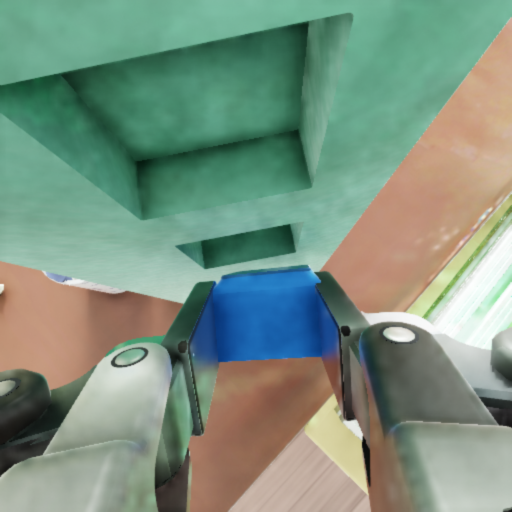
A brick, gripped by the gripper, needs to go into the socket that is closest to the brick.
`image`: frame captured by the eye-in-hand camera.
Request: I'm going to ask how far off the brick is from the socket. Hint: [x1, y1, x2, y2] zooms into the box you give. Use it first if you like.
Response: [130, 160, 420, 450]
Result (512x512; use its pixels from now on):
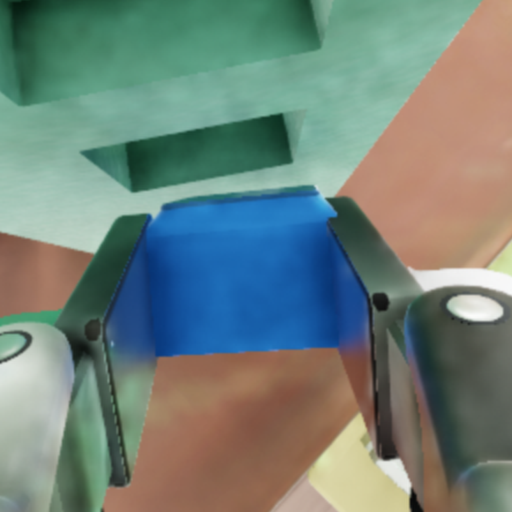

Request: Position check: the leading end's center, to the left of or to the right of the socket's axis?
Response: Right

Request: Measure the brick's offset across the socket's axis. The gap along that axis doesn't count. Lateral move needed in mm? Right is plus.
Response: -6.4 mm

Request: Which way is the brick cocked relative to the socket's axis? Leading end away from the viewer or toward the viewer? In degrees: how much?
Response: Toward, 13°

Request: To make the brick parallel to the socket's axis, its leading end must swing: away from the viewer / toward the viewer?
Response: Away

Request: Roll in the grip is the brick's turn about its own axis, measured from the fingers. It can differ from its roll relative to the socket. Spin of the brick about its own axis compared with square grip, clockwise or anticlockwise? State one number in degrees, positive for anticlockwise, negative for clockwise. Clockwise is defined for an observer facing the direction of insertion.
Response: 6

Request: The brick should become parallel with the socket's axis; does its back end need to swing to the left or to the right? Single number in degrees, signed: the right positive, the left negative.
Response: 4

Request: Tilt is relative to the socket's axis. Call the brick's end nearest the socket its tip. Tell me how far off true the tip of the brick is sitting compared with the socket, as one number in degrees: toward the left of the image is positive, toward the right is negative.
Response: -4°

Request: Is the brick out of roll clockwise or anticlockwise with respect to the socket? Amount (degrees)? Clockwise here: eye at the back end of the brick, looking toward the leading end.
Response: Anticlockwise, 6°

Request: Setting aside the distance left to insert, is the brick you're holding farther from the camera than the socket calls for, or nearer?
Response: Nearer
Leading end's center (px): [244, 193]
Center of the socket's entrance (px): [203, 158]
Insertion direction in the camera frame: [-0.17, -0.96, 0.23]
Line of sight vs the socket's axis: 75°
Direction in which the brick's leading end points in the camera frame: [-0.10, -0.99, 0.01]
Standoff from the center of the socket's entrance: 8.5 mm
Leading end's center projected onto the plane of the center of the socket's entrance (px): [236, 149]
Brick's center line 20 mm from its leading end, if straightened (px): [265, 304]
